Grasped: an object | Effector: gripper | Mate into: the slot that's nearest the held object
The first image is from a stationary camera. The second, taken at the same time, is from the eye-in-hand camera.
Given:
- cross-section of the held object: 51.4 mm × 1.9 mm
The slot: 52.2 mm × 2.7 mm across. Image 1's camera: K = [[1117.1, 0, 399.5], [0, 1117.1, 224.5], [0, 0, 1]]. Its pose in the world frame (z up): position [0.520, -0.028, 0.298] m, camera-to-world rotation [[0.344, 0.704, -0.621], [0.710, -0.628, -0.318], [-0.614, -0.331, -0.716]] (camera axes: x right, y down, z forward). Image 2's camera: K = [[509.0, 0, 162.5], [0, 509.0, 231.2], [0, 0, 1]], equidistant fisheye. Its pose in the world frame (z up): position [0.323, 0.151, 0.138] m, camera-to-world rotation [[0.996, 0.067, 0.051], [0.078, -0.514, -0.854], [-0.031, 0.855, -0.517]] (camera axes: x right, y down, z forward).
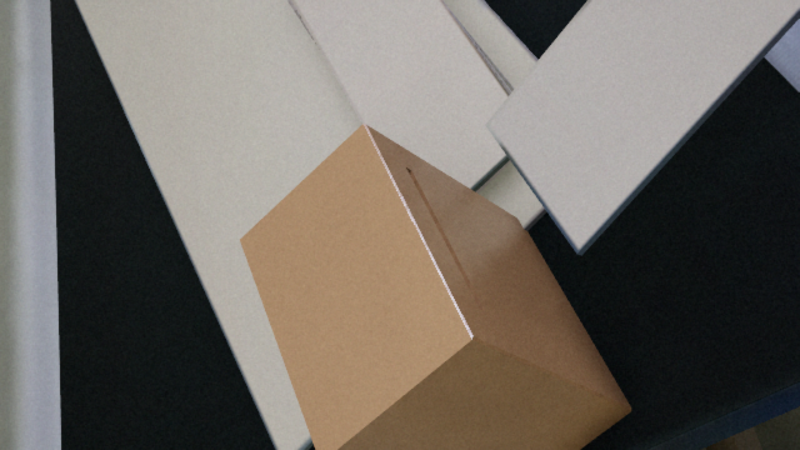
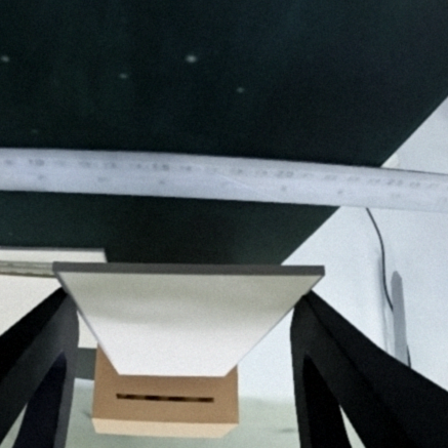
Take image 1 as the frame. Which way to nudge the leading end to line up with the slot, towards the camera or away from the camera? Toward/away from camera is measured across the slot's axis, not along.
Towards
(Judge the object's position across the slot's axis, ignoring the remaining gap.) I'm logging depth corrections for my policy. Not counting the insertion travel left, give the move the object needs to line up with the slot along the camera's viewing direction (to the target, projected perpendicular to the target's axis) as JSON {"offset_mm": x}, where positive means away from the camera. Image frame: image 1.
{"offset_mm": -5.0}
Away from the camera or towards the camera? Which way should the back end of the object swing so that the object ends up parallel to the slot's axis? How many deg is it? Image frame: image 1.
4° away
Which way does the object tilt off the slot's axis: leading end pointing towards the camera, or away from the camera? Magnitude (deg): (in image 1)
4° away
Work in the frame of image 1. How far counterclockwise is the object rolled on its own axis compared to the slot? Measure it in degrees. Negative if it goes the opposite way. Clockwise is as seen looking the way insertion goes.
1
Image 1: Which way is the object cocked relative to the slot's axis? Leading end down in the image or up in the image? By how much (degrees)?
8° down
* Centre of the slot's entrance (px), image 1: [443, 235]
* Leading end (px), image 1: [529, 188]
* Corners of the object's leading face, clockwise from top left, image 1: [483, 127], [487, 129], [581, 255], [577, 254]
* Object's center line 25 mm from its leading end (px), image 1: [592, 115]
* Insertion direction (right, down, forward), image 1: [-0.71, 0.63, 0.32]
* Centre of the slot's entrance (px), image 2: [165, 398]
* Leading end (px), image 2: [171, 374]
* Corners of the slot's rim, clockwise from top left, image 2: [116, 393], [214, 397], [214, 402], [115, 398]
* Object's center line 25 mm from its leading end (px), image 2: [173, 367]
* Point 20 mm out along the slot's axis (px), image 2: [168, 390]
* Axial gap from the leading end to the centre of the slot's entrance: 24.7 mm
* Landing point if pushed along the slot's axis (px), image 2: [167, 385]
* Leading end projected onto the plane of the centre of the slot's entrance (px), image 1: [460, 247]
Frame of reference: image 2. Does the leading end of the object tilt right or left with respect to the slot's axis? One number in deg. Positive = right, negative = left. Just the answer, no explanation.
4
